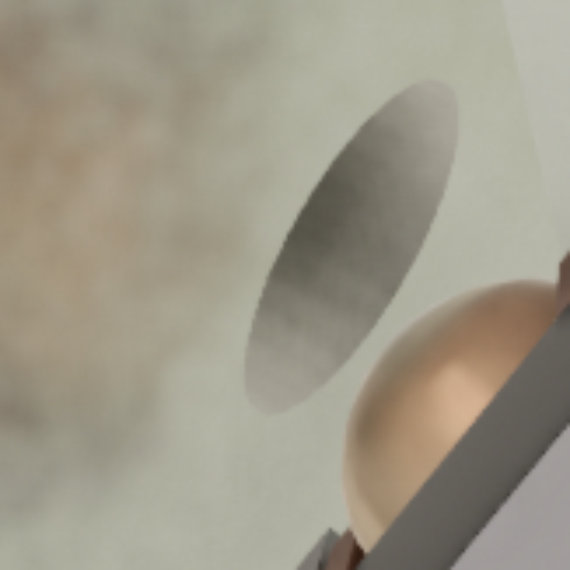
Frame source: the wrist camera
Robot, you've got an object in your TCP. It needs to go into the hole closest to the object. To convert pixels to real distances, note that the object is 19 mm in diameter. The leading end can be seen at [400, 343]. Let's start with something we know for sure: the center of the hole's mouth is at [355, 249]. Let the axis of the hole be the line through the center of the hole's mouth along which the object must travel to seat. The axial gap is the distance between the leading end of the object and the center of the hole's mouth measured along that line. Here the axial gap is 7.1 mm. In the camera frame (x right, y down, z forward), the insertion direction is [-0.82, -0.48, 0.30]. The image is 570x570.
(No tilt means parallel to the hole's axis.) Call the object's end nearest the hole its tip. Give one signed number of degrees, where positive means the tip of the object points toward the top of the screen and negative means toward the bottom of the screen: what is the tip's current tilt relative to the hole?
13

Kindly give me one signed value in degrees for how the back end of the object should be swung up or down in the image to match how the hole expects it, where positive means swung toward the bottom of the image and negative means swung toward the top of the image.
-13°

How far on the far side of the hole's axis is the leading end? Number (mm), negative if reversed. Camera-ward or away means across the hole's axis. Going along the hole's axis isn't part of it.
-6.9
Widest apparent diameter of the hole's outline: 378 px
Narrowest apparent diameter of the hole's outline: 123 px
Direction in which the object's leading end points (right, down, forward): [-0.68, -0.66, 0.31]
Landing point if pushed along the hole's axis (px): [289, 279]
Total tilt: 13°
